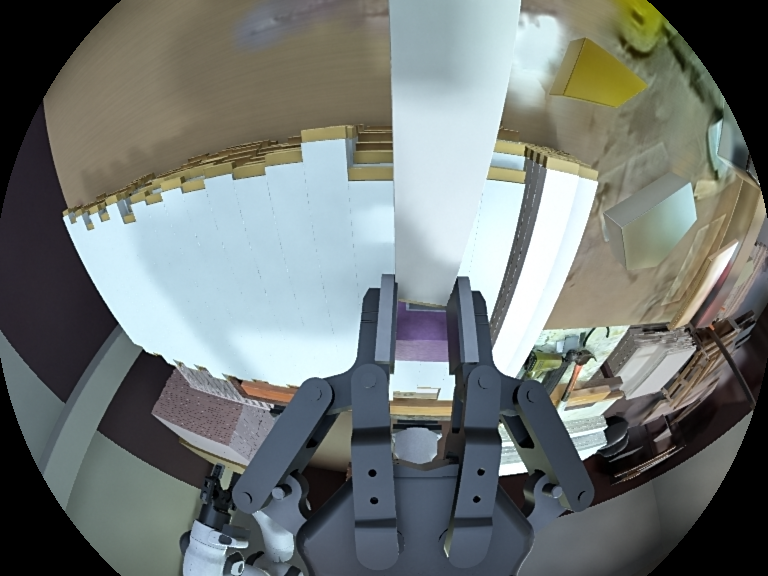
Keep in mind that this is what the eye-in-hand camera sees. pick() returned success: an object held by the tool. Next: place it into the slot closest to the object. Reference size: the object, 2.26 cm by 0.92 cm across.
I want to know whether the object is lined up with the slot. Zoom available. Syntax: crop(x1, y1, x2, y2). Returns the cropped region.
crop(280, 200, 550, 470)
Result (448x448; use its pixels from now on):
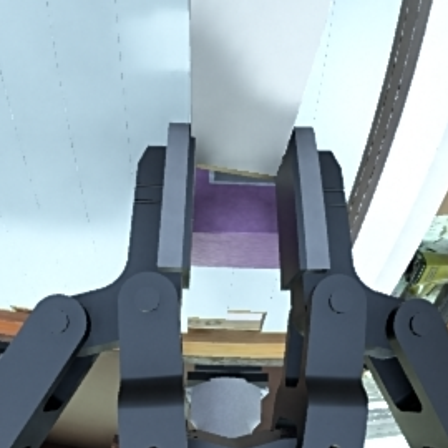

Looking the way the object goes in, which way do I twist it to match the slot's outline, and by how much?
Counterclockwise, 8°

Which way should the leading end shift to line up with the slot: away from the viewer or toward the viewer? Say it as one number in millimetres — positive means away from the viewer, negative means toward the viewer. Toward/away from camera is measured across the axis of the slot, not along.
+13.9

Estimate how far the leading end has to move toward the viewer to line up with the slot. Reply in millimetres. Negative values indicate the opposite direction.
-13.9

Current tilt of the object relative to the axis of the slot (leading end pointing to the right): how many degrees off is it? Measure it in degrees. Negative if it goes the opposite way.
0

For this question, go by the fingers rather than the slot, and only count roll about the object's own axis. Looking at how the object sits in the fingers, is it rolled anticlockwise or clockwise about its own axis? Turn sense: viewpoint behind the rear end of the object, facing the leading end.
Clockwise
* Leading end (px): (234, 166)
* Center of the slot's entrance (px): (254, 165)
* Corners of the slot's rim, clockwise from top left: (215, 147), (291, 150), (293, 184), (214, 181)
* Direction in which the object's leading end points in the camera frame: [0.04, 0.52, 0.85]
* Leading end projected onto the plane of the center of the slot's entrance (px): (229, 199)
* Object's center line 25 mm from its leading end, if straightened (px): (241, 114)
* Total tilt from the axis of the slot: 0°
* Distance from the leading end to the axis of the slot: 15.1 mm
